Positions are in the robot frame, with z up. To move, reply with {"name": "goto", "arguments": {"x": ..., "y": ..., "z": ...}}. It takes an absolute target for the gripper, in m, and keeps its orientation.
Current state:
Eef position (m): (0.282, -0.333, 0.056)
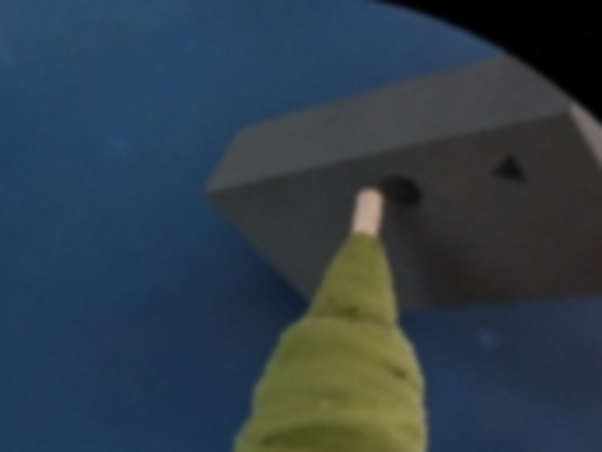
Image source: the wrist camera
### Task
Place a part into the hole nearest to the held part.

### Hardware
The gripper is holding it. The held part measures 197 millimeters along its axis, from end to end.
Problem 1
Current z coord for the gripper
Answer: 0.056 m
